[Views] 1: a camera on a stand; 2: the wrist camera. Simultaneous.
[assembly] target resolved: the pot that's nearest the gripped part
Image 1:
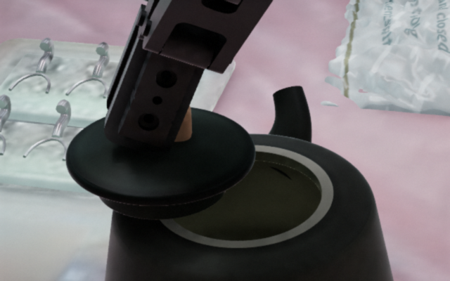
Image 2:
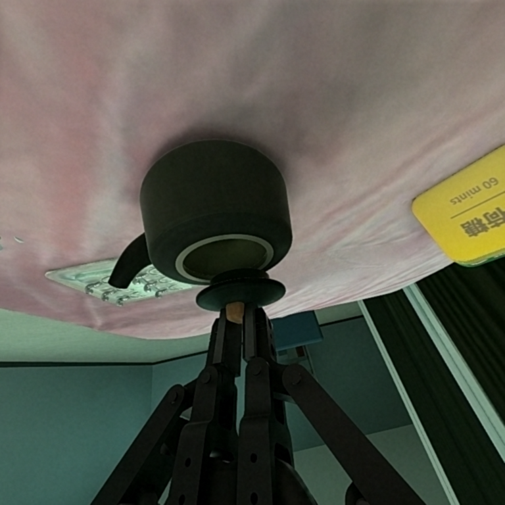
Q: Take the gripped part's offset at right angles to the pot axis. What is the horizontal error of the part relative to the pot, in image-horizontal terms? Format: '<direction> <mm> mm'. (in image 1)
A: left 25.6 mm

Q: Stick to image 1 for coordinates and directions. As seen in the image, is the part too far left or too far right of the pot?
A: Too far left

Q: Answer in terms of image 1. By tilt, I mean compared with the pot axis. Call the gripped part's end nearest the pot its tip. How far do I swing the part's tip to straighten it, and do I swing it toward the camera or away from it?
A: 3.3°, away from the camera

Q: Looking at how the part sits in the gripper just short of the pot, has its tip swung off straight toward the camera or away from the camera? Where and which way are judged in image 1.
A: Its tip has swung 3.3° toward the camera.

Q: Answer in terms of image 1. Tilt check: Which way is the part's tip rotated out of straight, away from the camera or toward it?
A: The tip is rotated 3.3° toward the camera.

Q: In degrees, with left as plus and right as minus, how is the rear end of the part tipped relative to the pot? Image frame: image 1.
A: -1.8°

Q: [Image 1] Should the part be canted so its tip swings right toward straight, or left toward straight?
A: Right

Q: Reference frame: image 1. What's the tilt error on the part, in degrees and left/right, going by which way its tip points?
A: 1.8° left

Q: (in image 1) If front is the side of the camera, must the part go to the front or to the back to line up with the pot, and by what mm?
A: To the front, 3.5 mm.

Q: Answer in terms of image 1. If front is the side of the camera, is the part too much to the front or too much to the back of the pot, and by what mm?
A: Too much to the back, 3.5 mm.

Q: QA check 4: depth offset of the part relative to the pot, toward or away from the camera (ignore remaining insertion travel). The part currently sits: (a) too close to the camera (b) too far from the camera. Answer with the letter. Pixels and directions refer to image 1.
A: b
